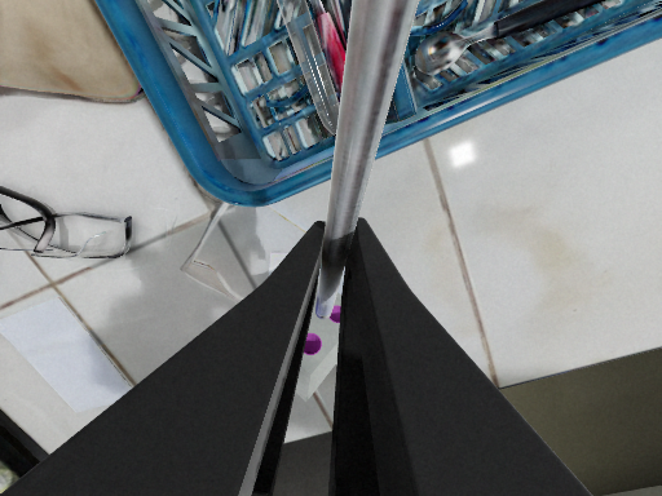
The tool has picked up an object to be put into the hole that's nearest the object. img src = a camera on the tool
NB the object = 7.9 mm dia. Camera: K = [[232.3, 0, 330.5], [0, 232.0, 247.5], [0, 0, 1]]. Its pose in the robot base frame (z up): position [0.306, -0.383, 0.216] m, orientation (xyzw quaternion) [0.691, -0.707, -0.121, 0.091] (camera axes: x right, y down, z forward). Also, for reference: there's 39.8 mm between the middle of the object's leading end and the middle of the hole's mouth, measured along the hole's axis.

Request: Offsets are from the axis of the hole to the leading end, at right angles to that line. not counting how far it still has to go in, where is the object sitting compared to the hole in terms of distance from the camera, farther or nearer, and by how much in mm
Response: nearer, 3 mm

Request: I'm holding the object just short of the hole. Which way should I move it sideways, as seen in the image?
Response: Left.

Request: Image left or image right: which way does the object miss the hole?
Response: Image right

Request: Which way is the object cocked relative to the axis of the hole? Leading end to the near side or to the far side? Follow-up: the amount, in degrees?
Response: Far side, 11.7 degrees

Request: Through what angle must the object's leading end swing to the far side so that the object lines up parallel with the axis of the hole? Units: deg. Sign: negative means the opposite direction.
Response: -11.7

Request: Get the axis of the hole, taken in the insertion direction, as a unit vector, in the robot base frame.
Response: [-0.90, 0.17, -0.41]

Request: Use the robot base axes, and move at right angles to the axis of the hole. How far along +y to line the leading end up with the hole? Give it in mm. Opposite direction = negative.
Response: 4

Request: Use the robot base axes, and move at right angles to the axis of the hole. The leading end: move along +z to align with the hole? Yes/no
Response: No

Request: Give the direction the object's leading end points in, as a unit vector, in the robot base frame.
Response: [-0.80, 0.15, -0.58]

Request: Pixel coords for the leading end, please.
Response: [323, 311]

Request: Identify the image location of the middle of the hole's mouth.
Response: [310, 343]

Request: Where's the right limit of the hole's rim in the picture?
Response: [321, 345]

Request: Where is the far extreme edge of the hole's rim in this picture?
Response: [312, 333]

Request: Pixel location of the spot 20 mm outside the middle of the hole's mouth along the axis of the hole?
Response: [313, 326]

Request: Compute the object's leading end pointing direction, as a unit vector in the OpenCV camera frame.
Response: [-0.10, 0.59, 0.80]

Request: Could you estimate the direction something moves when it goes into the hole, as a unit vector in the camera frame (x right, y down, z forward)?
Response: [-0.12, 0.74, 0.66]

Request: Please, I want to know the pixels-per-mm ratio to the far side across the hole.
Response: 1.6

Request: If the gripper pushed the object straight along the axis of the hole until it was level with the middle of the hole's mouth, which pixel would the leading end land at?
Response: [316, 349]

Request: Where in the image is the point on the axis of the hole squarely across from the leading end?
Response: [315, 305]

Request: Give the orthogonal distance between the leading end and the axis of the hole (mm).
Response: 5 mm
